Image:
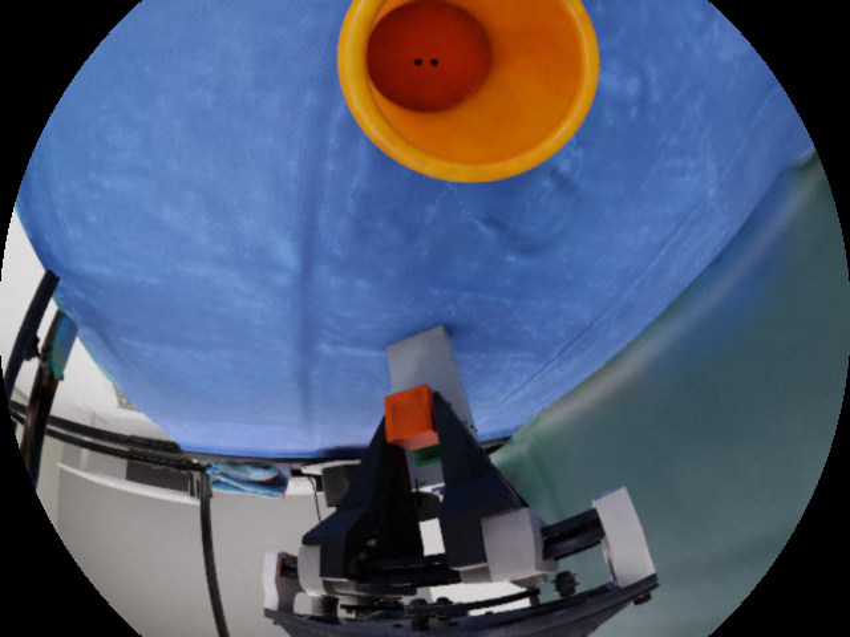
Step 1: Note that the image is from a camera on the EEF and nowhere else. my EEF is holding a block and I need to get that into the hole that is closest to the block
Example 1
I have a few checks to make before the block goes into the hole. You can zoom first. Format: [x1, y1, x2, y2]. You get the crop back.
[350, 360, 490, 500]
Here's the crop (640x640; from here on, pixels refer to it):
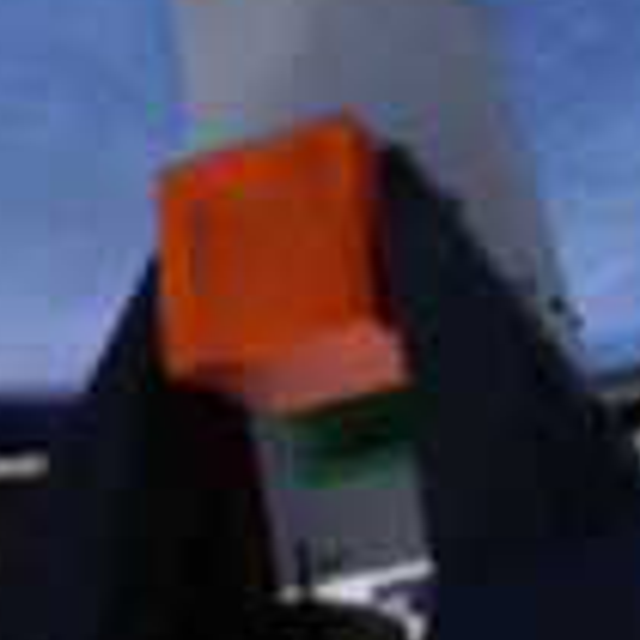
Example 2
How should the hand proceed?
Tilt the block's back end 5.9° closer to the camera, pivoting on its leading end. Turn it 2.8° counterclockwise, as seen from its back end. Shift the block 5 mm down in the image and 3 mm farther from the camera. Then guide it straight in.
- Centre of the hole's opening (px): (386, 357)
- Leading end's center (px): (353, 298)
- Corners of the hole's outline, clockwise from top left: (285, 297), (453, 246), (496, 419), (318, 465)
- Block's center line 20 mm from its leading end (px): (275, 253)
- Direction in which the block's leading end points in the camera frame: [0.44, 0.54, 0.72]
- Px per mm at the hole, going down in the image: 6.9
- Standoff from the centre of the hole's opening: 28 mm
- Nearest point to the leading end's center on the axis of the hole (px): (311, 324)
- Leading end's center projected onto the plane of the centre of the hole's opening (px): (424, 333)
